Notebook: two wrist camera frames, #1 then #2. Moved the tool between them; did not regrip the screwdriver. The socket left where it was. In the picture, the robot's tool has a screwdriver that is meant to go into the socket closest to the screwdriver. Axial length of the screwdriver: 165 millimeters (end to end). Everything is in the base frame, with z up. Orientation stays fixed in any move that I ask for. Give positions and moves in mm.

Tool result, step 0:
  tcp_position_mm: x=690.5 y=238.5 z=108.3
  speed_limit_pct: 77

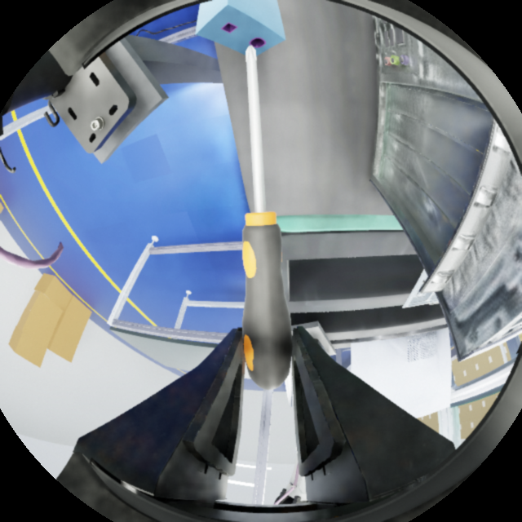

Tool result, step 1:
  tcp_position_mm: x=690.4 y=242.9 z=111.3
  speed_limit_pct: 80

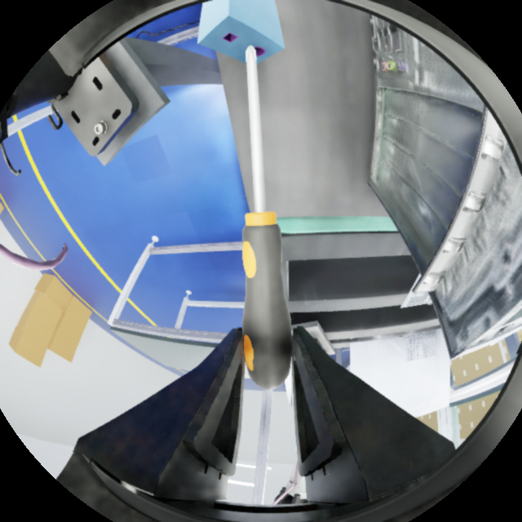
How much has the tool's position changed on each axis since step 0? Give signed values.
x=-0.1 y=4.4 z=3.0
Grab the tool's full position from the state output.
x=690.4 y=242.9 z=111.3
